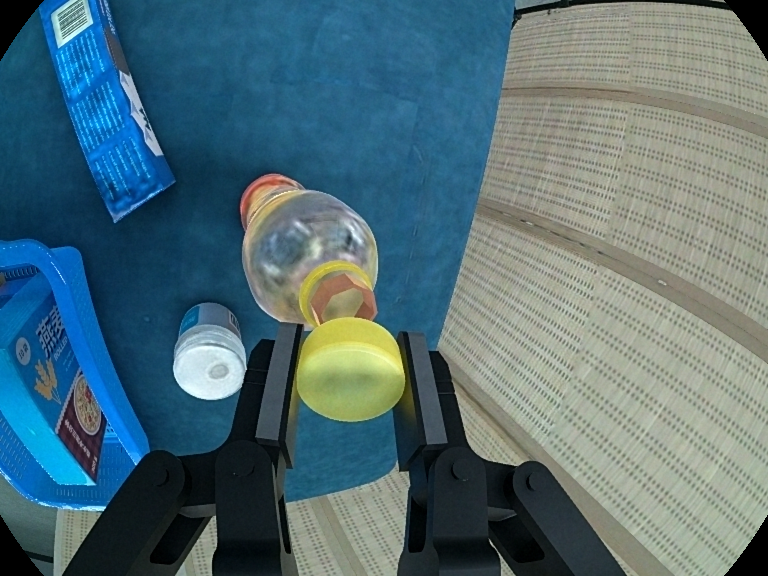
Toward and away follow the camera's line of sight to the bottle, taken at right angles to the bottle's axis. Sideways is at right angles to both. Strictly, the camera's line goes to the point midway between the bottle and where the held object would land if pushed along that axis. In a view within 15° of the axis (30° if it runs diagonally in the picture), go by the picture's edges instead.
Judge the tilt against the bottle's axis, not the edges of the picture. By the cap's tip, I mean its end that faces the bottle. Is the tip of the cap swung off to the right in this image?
Yes.
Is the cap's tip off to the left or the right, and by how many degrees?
The right, 19°
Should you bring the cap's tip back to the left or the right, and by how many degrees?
The left, 19°
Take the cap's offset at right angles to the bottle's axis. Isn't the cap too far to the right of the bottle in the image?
No
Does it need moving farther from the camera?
Yes.
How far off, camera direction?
4.1 mm too close to the camera.
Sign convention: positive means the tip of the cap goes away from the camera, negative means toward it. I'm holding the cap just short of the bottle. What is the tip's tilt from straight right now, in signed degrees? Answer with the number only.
11
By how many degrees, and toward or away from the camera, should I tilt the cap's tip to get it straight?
11 degrees, toward the camera.
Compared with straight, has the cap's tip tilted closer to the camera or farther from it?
Farther from the camera.
